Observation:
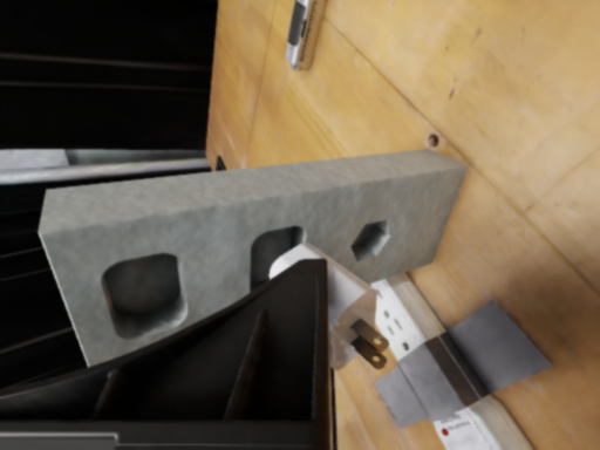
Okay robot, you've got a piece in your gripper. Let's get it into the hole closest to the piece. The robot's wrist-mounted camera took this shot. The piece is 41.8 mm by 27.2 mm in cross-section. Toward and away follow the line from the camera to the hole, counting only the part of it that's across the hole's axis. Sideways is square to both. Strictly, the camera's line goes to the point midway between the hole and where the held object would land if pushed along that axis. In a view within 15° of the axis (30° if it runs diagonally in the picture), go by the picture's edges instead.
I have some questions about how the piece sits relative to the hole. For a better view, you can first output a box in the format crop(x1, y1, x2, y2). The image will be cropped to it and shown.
crop(220, 180, 460, 420)
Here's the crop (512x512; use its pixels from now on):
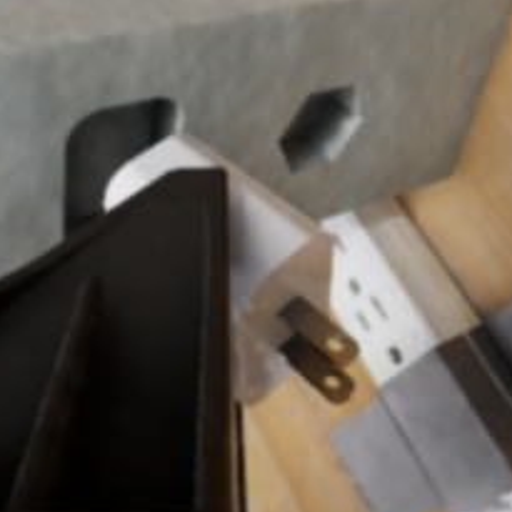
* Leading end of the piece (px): (157, 213)
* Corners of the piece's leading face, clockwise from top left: (98, 180), (194, 119), (205, 239), (124, 300)
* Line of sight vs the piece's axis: 55°
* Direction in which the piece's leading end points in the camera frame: [-0.64, -0.43, 0.64]
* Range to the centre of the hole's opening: 18.3 cm
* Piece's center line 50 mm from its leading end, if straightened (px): (282, 377)
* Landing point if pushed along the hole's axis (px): (128, 174)
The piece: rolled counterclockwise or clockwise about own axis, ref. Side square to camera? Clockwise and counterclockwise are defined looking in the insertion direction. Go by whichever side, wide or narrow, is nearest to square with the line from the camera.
Clockwise
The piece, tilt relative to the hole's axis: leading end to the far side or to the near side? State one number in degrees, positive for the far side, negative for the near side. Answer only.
-5
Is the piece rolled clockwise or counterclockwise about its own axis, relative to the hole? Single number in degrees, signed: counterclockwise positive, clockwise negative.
13
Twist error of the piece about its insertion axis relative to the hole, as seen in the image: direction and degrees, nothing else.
counterclockwise 13°
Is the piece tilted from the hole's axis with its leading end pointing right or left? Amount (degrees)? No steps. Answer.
Left, 10°
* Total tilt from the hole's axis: 11°
